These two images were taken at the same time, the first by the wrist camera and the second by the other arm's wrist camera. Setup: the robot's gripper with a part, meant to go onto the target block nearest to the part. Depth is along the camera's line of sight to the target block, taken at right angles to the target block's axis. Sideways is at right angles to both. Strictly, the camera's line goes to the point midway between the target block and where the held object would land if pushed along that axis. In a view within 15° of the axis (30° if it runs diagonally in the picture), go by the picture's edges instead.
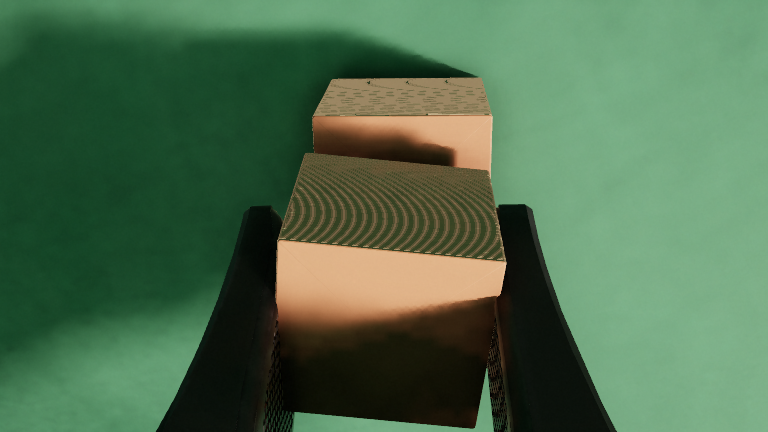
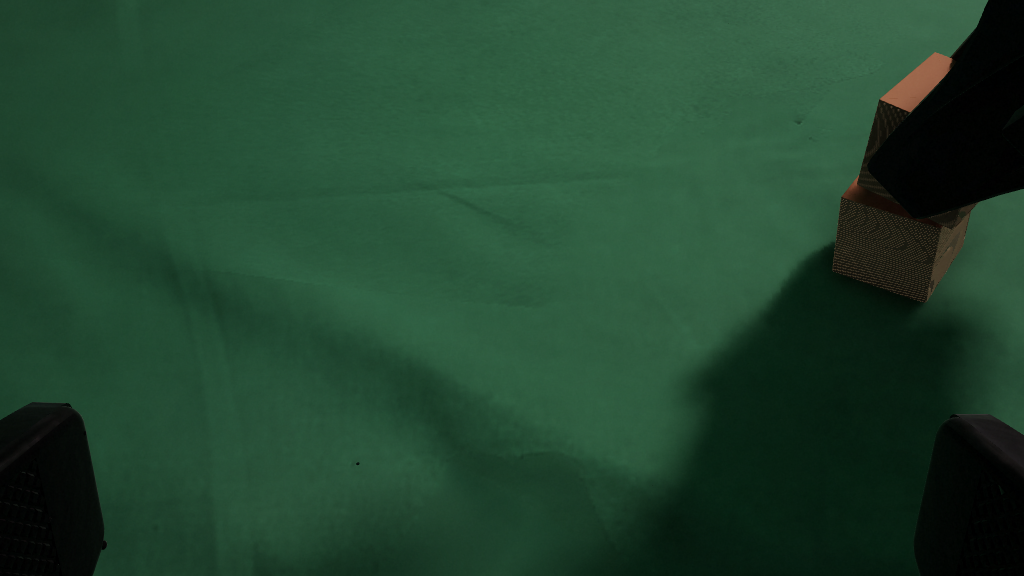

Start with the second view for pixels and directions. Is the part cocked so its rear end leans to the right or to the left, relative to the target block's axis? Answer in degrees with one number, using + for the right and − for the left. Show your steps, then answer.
Leading end at (929, 181)
10 mm back along its center line: (938, 153)
If it were straight, that would be at (935, 152)
The difference has a component of 3.8 px to the right
At about 3.83 px/mm, that's 3.8 / 3.83 = 1.0 mm
Its rear end leans asin(1.0 / 10) = 6° that way, so its leading end points to the left
So: 6
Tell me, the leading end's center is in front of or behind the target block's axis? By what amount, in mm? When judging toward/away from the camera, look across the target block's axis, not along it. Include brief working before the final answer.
The second view: leading end at (929, 181), target block at (910, 183)
The first view: leading end at (389, 238), target block at (402, 197)
Let g be the gap along the axis, d the offset away from the second view's camera, and s the offset to the right in the second view
s ≈ 5.0 mm
In the second view it looks 1.4 mm out along the axis: 0.8 g + 0.6 d - 0.01 s = 1.4
In the first view it looks -1.7 mm across the axis (right is positive): 0.93 d + 0.36 s = -1.7
Solving: g = 4.6 mm, d = -3.8 mm
So: in front, 3.8 mm
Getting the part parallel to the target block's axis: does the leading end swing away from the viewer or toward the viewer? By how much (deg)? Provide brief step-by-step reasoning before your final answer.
If it were straight, the part would be seen about 54° from end-on
It's seen about 53° from end-on
Its rear end leans 54 - 53 = 1° toward the viewer, so its leading end points away from the viewer
So: toward, 1°
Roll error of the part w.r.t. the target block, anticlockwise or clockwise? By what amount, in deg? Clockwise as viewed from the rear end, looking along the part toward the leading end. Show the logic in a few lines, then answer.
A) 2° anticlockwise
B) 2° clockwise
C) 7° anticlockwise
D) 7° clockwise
Across its leading end, its midline runs from (883, 159) to (978, 203)
Matched to the target block, that would run from (880, 162) to (981, 200)
So it's rolled about 7° clockwise
So: D
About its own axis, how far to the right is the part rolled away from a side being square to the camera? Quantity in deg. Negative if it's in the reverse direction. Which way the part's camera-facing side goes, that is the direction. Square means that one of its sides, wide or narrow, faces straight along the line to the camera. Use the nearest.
-17
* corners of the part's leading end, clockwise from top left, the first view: (304, 151), (489, 169), (465, 316), (297, 300)
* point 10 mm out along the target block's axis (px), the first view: (400, 218)
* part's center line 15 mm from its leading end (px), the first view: (385, 285)
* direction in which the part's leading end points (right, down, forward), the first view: [0.04, -0.47, 0.88]
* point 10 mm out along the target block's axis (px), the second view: (915, 156)
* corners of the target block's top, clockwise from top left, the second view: (882, 143), (981, 170), (941, 228), (839, 197)
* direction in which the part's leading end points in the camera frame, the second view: [0.04, 0.70, 0.71]
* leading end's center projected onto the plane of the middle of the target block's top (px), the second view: (927, 193)
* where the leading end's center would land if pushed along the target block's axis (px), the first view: (390, 227)
